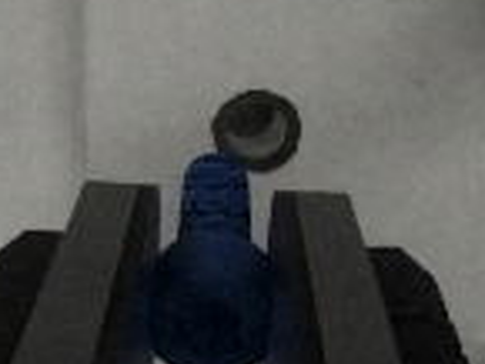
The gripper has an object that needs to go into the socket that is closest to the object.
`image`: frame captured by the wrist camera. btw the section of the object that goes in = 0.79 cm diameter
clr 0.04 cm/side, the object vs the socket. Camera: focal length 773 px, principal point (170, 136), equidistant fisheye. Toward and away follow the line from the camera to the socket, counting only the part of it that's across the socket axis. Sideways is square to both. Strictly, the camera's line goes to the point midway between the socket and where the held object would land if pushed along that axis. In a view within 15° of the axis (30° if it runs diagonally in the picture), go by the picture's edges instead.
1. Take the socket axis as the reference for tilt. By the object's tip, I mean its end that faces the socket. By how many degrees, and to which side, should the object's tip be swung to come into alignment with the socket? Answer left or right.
8 degrees, left
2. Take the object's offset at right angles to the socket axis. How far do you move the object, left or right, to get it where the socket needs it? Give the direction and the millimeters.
7.3 mm right
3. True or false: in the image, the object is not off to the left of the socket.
False
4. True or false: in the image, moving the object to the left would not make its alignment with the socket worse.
False
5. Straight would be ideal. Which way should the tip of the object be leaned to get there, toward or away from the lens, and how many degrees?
Away from the lens, 4°
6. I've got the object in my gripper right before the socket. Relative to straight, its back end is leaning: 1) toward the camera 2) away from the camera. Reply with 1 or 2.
2
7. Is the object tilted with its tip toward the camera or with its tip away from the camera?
It's tilted 4° with its tip toward the camera.
